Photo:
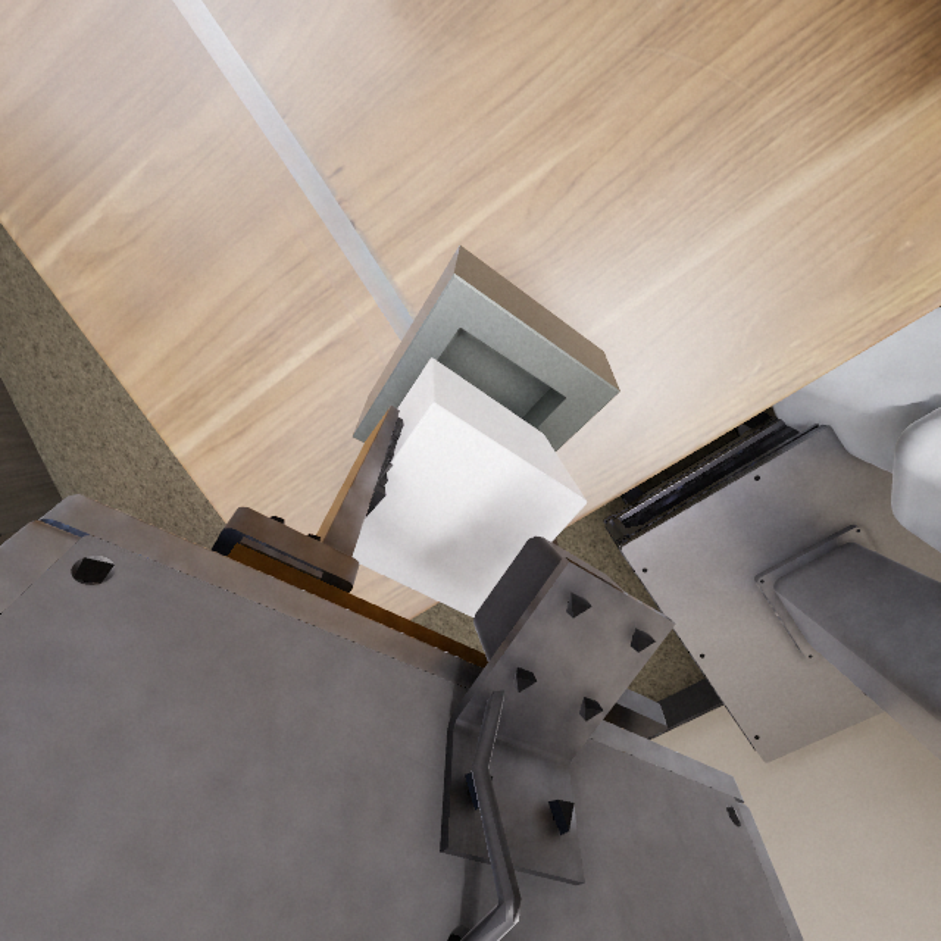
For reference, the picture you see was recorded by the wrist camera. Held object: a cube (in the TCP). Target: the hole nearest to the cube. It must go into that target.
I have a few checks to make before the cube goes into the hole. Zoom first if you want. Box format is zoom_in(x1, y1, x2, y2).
zoom_in(240, 160, 690, 610)
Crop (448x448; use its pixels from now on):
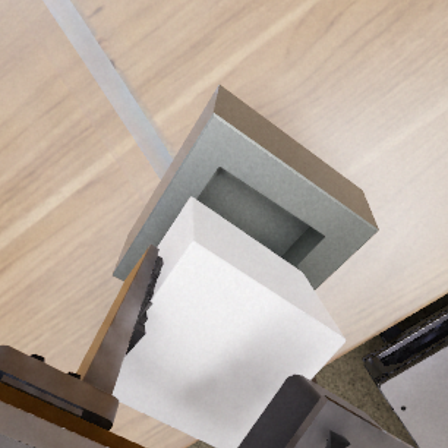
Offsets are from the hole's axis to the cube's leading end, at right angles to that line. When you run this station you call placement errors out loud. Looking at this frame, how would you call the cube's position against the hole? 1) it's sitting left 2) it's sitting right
1
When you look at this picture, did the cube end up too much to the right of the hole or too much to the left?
left
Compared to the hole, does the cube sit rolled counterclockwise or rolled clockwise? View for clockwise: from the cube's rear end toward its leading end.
Clockwise
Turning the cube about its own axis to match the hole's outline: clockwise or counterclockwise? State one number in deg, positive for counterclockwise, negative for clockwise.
2
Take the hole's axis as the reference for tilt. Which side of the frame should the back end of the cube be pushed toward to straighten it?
Left
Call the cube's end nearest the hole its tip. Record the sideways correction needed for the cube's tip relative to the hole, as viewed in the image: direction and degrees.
Right, 6°
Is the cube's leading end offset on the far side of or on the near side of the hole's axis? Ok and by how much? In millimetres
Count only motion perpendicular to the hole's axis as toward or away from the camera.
Far side, 4 mm
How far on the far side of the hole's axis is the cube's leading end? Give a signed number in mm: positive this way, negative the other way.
4
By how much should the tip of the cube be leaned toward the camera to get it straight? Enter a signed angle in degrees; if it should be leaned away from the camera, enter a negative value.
16°
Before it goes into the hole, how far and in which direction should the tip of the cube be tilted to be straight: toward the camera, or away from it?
16° toward the camera
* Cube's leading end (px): (210, 290)
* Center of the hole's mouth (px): (237, 248)
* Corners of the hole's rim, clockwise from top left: (219, 165), (325, 236), (251, 312), (154, 260)
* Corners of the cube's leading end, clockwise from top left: (191, 195), (303, 272), (225, 367), (116, 307)
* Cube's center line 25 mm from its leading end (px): (213, 313)
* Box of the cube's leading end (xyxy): [116, 195, 303, 367]
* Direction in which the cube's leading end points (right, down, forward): [-0.09, -0.44, 0.89]
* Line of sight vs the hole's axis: 34°
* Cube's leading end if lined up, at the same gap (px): (235, 285)
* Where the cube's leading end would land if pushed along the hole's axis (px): (214, 253)
